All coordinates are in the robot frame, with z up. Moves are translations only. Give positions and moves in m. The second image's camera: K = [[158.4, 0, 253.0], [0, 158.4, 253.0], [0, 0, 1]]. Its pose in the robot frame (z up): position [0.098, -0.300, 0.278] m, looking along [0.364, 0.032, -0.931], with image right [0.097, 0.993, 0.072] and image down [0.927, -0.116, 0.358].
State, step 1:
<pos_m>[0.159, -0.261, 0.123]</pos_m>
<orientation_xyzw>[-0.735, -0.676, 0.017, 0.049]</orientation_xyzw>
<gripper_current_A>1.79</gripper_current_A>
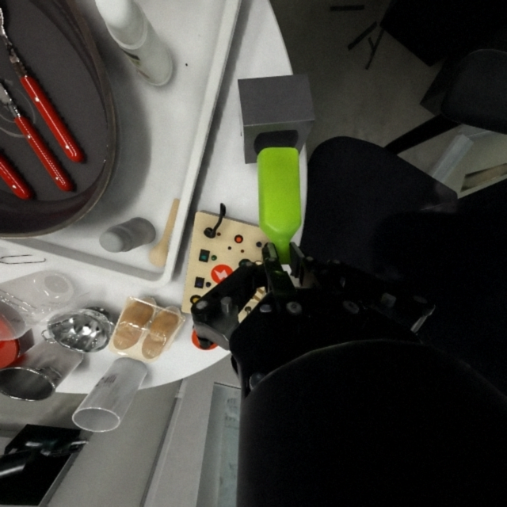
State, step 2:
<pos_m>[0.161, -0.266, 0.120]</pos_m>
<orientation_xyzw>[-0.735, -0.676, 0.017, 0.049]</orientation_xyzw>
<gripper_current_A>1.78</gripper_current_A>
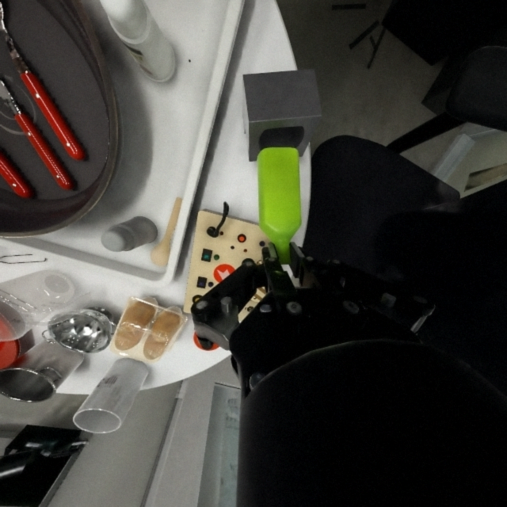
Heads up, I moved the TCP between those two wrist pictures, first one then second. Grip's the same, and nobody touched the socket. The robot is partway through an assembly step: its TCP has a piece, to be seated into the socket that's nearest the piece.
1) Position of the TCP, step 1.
[0.159, -0.261, 0.123]
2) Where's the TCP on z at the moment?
0.120 m
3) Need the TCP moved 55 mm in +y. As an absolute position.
[0.161, -0.211, 0.120]
